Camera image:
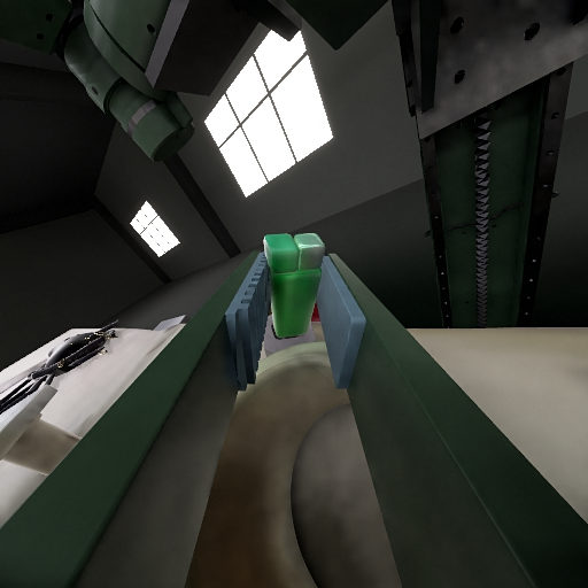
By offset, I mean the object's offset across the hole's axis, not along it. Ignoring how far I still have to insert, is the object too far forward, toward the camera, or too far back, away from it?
It's too far forward.
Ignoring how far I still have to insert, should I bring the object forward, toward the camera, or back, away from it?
I should bring it back.
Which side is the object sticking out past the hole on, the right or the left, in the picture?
right
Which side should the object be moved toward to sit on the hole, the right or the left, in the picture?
left
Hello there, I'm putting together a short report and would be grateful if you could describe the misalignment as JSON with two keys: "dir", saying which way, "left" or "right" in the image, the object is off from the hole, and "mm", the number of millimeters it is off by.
{"dir": "right", "mm": 1.6}
